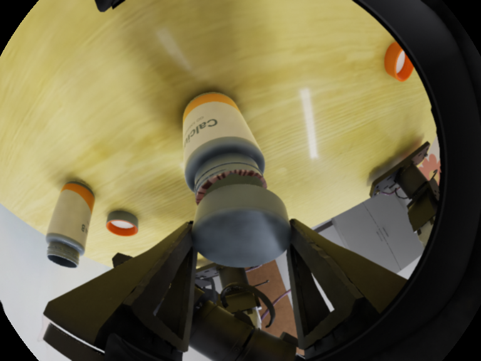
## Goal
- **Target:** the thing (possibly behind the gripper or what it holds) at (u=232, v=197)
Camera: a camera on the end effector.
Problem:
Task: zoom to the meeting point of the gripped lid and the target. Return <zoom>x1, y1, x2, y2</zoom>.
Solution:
<zoom>170, 110, 340, 280</zoom>
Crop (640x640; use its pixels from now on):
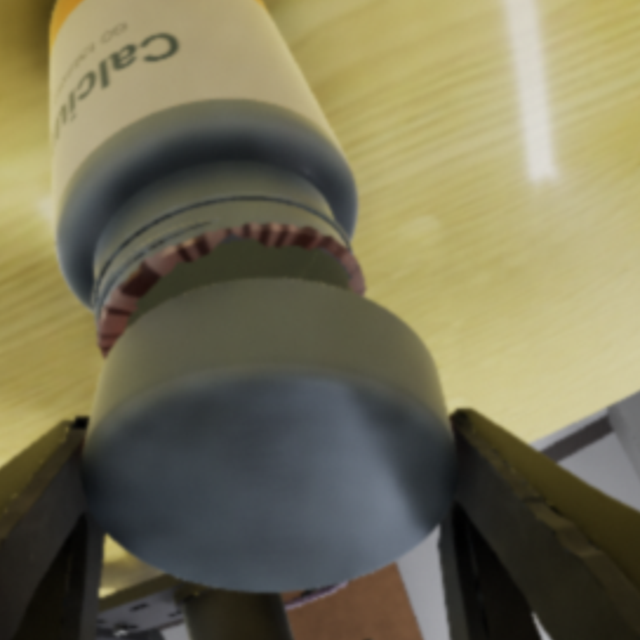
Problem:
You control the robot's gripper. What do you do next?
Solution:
Tilt the gripped lid's rear end 11.6° right and 15.3° to the far side, pivoting on its leading end. Shift the gripped lid 8 mm to the near side. Then guide it straight on.
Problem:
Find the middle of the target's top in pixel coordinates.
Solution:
(237, 328)
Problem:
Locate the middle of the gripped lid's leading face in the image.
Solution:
(269, 416)
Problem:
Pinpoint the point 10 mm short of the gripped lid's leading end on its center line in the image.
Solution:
(269, 470)
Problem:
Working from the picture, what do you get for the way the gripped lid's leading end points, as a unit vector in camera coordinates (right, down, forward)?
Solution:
[0.00, -0.58, 0.82]
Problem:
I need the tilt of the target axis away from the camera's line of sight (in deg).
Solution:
54.1
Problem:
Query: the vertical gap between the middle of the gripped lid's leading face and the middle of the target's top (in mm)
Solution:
11
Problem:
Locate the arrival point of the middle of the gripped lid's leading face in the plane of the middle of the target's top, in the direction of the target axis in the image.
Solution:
(251, 354)
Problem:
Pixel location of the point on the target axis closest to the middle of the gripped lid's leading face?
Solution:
(255, 392)
